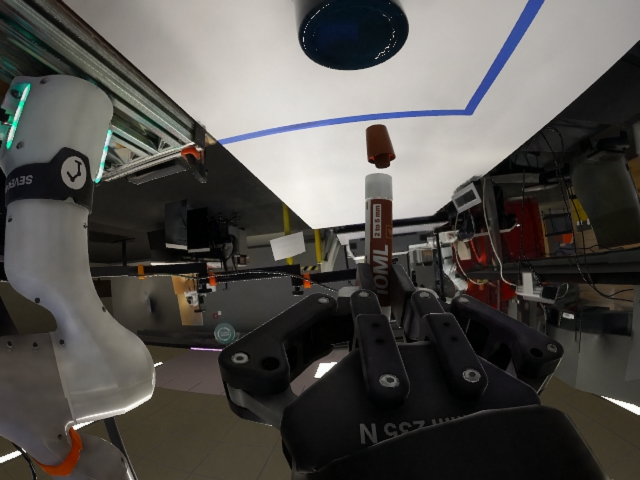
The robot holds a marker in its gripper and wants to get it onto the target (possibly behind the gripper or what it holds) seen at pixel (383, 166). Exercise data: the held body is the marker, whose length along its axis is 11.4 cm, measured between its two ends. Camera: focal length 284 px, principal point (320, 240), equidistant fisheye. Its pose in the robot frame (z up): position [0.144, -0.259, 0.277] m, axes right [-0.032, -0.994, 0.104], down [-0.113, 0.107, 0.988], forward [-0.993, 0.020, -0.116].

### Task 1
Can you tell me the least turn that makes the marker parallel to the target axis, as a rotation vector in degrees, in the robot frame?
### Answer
[8, -1, 0]

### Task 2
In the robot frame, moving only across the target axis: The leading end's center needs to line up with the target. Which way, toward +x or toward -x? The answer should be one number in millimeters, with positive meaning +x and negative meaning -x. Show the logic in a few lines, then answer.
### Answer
Move to the right ≈ 4.2 mm, along [0.23, -0.97, 0.00]
Move away from the viewer ≈ -0.7 mm, along [-0.97, -0.23, 0.00]
x: 4.2 × 0.23 + -0.7 × -0.97 = 1.6 mm
Answer: 1.6

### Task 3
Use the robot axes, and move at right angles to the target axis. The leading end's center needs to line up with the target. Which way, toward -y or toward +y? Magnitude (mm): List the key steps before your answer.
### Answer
Move to the right ≈ 4.2 mm, along [0.23, -0.97, 0.00]
Move away from the viewer ≈ -0.7 mm, along [-0.97, -0.23, 0.00]
y: 4.2 × -0.97 + -0.7 × -0.23 = -3.9 mm
Answer: 3.9 mm -y

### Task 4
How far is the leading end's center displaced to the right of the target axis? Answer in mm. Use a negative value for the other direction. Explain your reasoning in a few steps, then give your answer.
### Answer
Leading end at (378, 177), target at (383, 166)
Gap along the axis ≈ 7.0 mm
Pushed straight on, it lands at (376, 167)
Its miss has a component of 6.3 px to the left
Scale that way ≈ 1.51 px/mm
Offset = 6.3 / 1.51 = 4.2 mm
Answer: -4.2

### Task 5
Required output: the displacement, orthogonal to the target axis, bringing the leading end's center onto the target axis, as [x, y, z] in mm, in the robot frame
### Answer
[1.6, -3.9, 0.0]

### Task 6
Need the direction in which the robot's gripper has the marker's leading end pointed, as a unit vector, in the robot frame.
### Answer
[-0.02, -0.14, -0.99]
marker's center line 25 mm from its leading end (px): (378, 215)
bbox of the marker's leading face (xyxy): [365, 172, 392, 182]
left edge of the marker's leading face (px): (365, 178)
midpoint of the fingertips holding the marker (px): (378, 278)
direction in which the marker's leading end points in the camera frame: [0.04, -0.99, 0.13]
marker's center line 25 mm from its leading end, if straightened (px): (384, 215)
